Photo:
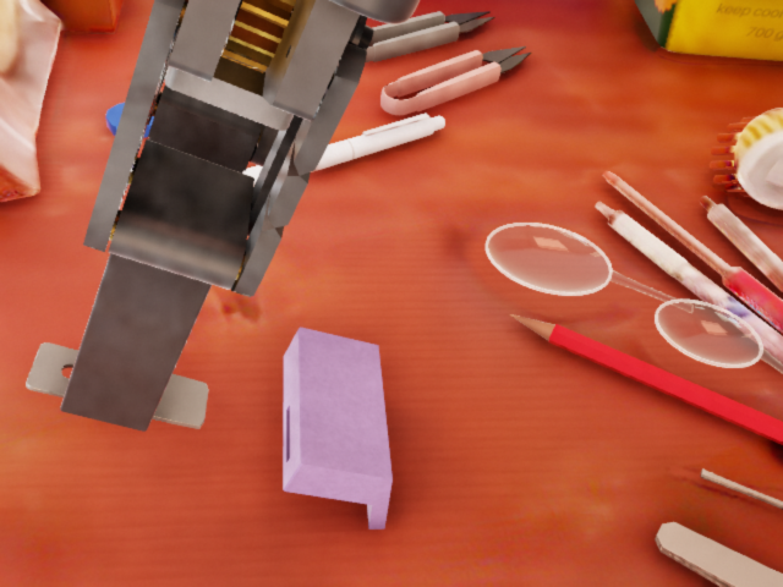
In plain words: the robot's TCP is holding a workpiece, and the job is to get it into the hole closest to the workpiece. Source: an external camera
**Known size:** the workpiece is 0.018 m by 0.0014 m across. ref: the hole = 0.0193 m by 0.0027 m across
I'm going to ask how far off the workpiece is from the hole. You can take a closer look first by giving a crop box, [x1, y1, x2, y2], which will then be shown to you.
[0, 227, 360, 587]
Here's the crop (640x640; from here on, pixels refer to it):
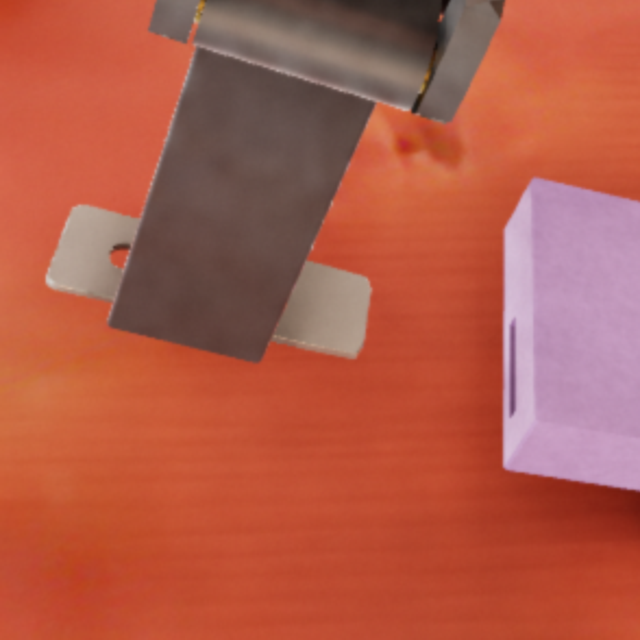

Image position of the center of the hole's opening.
[512, 366]

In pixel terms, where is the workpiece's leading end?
[366, 318]

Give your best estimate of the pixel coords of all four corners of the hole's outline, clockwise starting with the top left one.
[515, 316], [515, 410], [509, 419], [509, 324]

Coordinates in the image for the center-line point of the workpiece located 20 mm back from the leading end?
[243, 288]

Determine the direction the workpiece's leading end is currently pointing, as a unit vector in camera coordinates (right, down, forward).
[0.91, 0.28, 0.32]

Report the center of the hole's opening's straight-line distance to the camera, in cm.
25.1 cm

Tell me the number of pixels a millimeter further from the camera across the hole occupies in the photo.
1.6

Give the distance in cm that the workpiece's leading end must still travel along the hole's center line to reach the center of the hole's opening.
2.6 cm

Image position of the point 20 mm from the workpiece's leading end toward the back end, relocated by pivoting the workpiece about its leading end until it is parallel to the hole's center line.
[241, 295]

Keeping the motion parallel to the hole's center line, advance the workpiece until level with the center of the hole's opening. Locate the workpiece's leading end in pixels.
[516, 346]

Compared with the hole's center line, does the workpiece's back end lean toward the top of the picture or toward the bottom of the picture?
Up

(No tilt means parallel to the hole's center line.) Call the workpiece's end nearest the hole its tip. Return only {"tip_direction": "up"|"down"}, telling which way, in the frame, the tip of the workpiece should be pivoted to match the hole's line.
{"tip_direction": "up"}

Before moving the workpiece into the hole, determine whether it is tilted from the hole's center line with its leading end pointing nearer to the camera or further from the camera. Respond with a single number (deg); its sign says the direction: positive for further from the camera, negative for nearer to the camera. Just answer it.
-2

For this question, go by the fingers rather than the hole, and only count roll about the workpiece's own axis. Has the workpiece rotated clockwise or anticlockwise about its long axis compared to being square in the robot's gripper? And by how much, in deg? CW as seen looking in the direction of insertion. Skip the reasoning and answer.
Anticlockwise, 2°

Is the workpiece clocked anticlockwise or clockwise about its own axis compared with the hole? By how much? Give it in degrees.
Anticlockwise, 6°

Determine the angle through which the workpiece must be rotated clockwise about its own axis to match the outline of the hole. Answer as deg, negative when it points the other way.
6

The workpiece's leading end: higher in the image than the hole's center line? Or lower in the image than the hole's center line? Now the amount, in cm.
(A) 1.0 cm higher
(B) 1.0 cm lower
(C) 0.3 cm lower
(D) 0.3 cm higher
D

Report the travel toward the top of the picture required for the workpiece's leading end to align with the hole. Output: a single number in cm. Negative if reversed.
-0.3
